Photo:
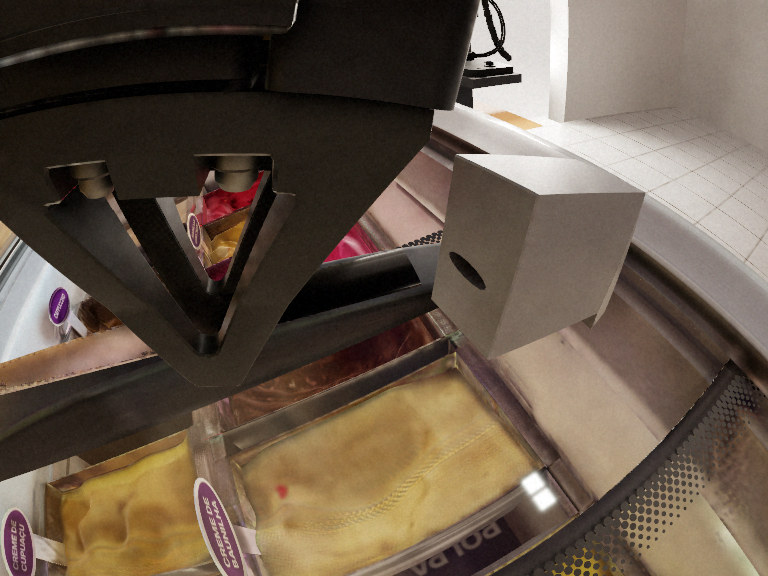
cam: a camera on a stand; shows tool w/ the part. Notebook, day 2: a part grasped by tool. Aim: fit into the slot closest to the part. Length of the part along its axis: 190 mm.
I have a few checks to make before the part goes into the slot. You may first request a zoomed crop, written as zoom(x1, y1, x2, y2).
zoom(230, 110, 500, 380)
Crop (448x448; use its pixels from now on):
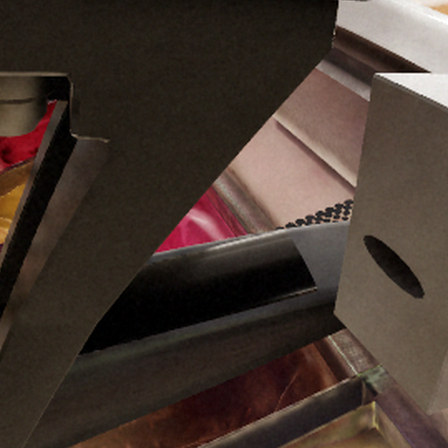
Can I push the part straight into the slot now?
No. Swing the part's tail end 3 degrees up in the image and 15 degrees towards the camera, pivoting on its leading end. Shift the part 4.2 mm down in the image and 3.5 mm away from the camera. Then push it straight in.
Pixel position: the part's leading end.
[299, 258]
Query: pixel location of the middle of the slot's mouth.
[392, 265]
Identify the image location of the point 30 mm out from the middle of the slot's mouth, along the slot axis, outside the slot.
[239, 297]
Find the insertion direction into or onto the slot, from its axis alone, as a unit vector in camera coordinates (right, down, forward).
[0.90, -0.19, 0.39]
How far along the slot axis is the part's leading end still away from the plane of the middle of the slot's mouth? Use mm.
20.1 mm
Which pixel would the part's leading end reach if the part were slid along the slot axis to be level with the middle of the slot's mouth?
[399, 239]
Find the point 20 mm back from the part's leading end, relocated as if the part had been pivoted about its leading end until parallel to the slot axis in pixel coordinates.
[178, 281]
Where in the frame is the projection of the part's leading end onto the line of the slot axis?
[294, 286]
